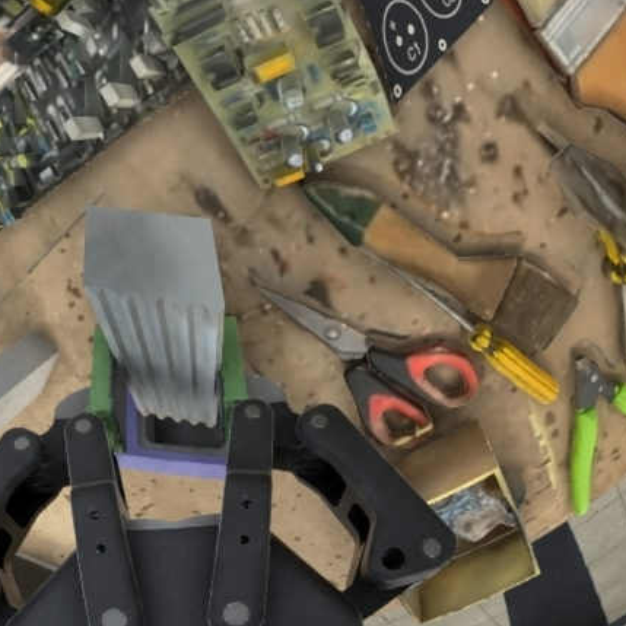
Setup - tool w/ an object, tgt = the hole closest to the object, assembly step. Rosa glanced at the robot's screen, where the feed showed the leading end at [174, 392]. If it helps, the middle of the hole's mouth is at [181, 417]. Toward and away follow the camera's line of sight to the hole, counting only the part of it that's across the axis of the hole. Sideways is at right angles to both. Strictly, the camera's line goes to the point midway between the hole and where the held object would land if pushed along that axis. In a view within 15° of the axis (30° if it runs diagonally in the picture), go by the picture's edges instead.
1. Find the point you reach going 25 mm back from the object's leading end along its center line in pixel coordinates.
[170, 373]
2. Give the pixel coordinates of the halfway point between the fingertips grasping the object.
[166, 339]
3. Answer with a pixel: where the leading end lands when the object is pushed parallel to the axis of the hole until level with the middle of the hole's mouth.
[178, 399]
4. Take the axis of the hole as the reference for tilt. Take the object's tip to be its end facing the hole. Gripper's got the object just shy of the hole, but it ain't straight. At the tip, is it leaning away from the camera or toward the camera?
Away
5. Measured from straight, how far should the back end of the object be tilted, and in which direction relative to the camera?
15°, away from the camera
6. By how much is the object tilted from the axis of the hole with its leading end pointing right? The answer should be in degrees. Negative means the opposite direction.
-6
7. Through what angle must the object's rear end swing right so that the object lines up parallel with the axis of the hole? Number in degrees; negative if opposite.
-6
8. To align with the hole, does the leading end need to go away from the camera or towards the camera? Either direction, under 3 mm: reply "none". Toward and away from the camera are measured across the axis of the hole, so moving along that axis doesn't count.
Towards
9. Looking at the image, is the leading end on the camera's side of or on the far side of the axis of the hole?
Far side
